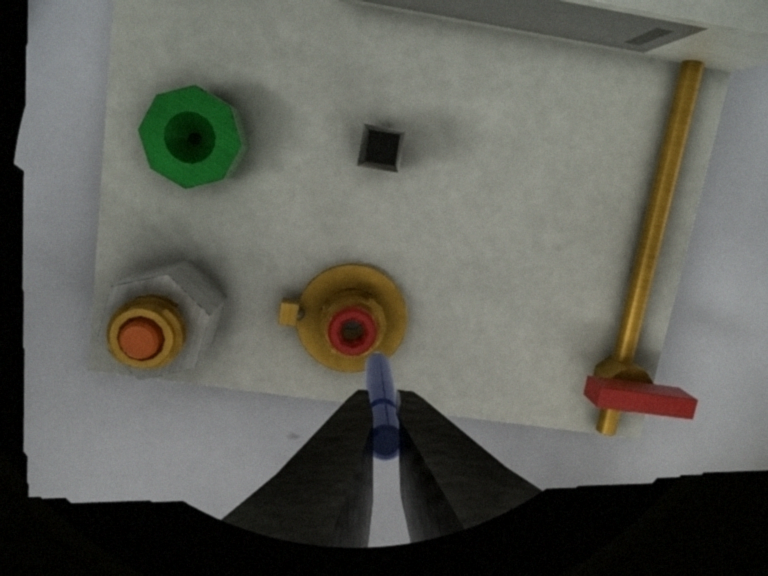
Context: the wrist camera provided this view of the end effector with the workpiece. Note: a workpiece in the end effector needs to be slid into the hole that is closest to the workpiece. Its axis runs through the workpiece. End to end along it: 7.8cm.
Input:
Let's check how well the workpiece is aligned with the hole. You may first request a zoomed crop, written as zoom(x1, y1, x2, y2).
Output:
zoom(280, 320, 400, 440)
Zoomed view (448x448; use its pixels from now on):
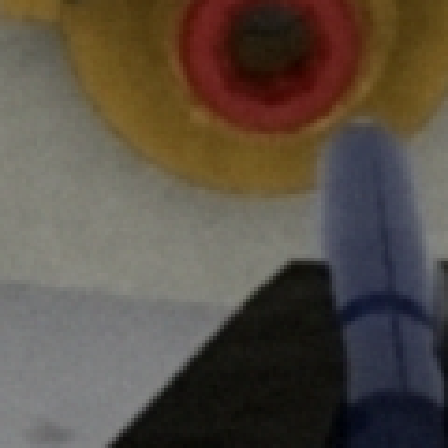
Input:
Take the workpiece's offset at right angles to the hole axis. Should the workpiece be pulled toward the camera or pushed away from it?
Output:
pulled
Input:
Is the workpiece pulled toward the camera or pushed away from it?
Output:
pushed
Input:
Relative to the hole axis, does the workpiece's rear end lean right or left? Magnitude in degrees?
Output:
1 deg left
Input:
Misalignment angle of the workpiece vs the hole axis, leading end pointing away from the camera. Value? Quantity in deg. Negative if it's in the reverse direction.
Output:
5
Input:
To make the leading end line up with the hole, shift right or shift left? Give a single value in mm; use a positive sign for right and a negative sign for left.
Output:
-7.4
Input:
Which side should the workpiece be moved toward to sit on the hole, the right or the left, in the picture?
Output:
left
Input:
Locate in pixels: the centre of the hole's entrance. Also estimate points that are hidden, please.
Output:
(270, 48)
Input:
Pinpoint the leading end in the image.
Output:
(361, 137)
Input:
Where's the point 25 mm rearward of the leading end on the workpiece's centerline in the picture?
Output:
(369, 212)
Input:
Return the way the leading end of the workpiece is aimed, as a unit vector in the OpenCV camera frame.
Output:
[-0.04, -0.12, 0.99]
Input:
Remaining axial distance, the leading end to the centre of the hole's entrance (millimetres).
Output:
25.6 mm
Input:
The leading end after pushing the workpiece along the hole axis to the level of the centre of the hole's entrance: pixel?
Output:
(348, 57)
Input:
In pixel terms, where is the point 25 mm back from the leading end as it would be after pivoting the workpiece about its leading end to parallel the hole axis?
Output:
(378, 237)
